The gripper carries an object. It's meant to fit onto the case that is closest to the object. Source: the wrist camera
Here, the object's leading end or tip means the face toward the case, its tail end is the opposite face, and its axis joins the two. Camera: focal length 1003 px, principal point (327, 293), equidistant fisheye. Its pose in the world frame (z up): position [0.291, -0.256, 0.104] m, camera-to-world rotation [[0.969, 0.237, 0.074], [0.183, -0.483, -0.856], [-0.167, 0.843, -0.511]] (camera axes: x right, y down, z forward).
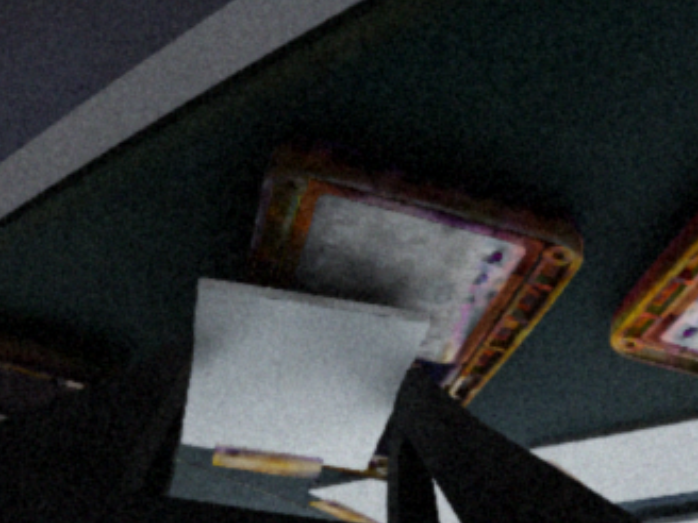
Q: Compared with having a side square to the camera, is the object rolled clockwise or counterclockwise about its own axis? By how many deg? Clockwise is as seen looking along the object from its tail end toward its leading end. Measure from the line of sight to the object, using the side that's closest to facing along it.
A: 5° clockwise
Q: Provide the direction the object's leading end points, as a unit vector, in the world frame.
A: [-0.07, -0.13, -0.99]
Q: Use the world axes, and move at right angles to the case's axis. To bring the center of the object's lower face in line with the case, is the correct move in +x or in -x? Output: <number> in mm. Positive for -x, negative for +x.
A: -12
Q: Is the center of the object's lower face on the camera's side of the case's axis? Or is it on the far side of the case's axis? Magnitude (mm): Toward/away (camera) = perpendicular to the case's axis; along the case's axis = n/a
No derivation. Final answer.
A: 7 mm to the camera's side
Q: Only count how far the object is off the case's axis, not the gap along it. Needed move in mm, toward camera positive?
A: -7 mm
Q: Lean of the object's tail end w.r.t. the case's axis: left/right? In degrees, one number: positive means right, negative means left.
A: 5
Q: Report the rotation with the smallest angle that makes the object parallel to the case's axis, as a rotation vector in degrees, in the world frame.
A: [7, -4, 0]
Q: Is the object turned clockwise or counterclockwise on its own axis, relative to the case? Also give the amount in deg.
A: 2° counterclockwise
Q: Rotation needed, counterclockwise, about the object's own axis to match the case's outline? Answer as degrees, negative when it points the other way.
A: -2
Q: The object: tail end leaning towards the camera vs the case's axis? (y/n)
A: Yes
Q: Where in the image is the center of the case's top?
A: (353, 366)
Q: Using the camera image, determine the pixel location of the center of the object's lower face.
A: (292, 381)
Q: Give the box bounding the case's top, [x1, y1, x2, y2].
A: [200, 154, 599, 487]
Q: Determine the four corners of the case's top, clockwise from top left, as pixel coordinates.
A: (259, 154), (599, 243), (406, 487), (200, 439)
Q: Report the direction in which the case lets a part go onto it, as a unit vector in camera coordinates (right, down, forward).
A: [0.17, -0.84, 0.51]
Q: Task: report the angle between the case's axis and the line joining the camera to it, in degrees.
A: 63
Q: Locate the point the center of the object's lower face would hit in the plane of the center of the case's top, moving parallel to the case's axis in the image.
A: (301, 340)
